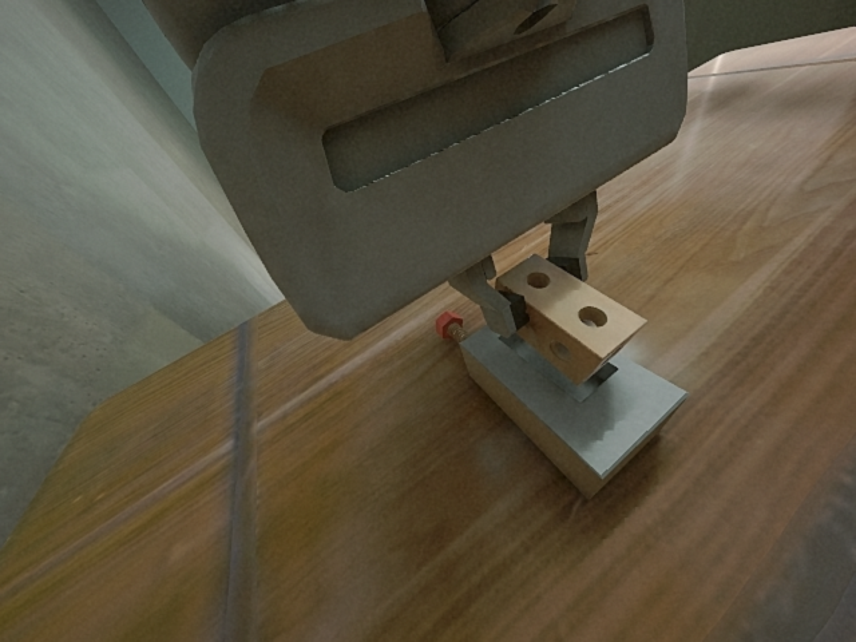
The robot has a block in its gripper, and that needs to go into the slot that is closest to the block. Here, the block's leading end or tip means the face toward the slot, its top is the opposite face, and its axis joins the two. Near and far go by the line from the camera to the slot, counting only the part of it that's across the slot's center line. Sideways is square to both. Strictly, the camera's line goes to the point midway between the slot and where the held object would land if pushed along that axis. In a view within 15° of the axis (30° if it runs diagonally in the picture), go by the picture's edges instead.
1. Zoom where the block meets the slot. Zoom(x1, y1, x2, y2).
zoom(420, 220, 690, 490)
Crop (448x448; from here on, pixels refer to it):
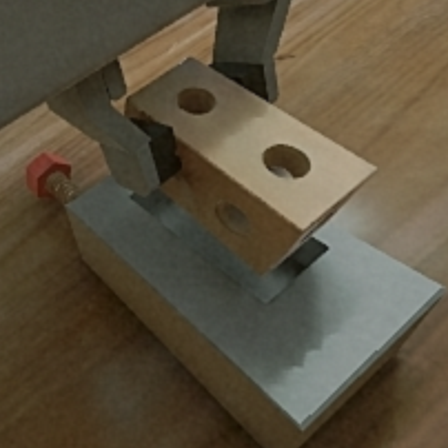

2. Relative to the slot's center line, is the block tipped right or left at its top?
right

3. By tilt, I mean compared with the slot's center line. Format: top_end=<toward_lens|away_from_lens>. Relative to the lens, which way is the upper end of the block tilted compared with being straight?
top_end=toward_lens

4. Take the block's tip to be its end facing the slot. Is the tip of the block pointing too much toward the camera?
No

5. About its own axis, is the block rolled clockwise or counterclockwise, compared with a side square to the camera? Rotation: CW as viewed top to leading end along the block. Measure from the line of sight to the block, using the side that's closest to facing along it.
clockwise

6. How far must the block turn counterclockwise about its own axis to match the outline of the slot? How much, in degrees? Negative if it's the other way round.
-1

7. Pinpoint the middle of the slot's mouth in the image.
[217, 219]

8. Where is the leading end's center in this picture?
[213, 185]

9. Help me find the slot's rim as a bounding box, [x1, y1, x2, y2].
[128, 157, 331, 303]

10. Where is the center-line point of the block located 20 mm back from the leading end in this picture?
[228, 150]

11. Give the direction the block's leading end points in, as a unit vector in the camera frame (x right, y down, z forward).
[0.15, 0.57, 0.81]

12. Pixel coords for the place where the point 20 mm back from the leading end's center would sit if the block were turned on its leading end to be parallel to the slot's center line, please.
[215, 143]

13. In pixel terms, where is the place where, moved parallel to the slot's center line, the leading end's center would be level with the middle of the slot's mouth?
[212, 216]
